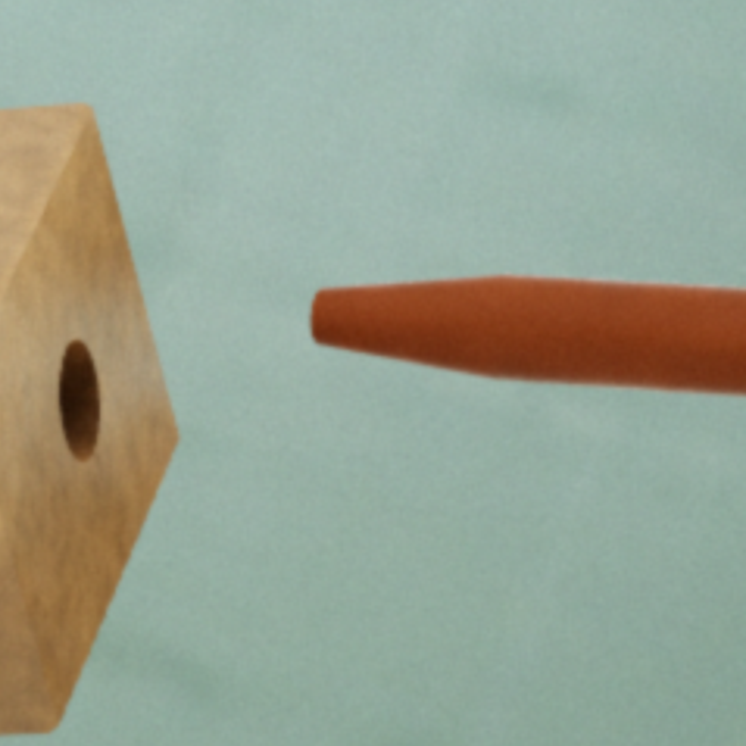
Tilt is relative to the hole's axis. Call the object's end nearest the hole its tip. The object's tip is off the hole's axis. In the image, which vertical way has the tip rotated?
Up
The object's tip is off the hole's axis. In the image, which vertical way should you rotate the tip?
Down
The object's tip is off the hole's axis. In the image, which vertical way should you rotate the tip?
Down
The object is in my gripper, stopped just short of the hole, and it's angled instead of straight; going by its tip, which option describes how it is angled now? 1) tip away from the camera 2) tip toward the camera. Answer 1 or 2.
1
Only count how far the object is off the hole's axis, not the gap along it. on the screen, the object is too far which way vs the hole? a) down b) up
b
